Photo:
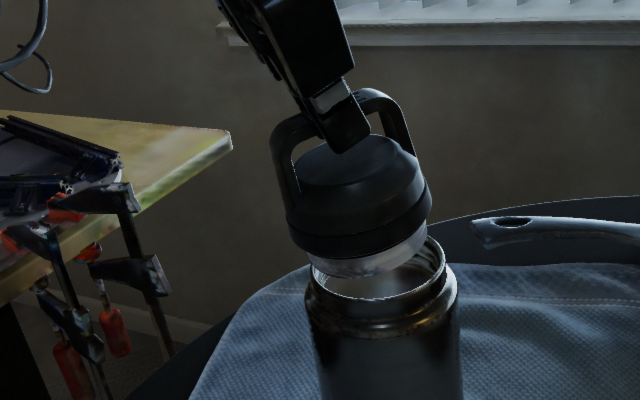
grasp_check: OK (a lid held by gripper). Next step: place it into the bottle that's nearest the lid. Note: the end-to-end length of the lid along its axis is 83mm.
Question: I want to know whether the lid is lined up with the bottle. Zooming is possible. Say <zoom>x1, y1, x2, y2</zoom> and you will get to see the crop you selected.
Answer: <zoom>210, 100, 480, 370</zoom>
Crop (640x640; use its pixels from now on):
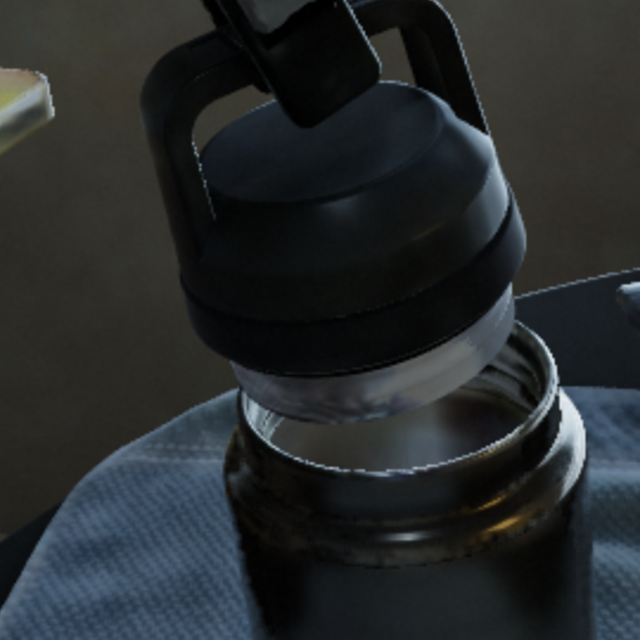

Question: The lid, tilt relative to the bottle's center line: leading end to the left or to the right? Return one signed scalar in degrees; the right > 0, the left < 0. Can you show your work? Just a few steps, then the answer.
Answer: Leading end at x=372, y=332
50 mm back along its center line: x=320, y=149
If it were straight, that would be at x=348, y=140
The difference has a component of 28.6 px to the left
At about 4.54 px/mm, that's 28.6 / 4.54 = 6.3 mm
Its upper end leans asin(6.3 / 50) = 7° that way, so its leading end points to the right
=> 7

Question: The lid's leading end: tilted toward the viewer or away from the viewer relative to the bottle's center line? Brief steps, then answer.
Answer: If it were straight, the lid would be seen about 59° from end-on
It's seen about 57° from end-on
Its upper end leans 59 - 57 = 2° toward the viewer, so its leading end points away from the viewer
=> Away

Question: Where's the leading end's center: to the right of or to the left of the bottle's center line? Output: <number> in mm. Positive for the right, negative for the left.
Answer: -3.9

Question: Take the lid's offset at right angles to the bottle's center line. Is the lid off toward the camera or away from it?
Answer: away

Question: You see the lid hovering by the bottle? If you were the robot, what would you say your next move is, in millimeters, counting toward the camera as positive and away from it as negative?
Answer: +11.7 mm
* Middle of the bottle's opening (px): x=395, y=379
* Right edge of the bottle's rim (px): x=548, y=361
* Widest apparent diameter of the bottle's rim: 304 px
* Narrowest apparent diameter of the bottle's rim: 167 px
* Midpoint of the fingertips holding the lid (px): x=317, y=84
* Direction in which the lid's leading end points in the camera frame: [0.26, 0.84, 0.48]
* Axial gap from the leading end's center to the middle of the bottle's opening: 6.0 mm
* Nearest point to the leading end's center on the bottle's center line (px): x=392, y=357
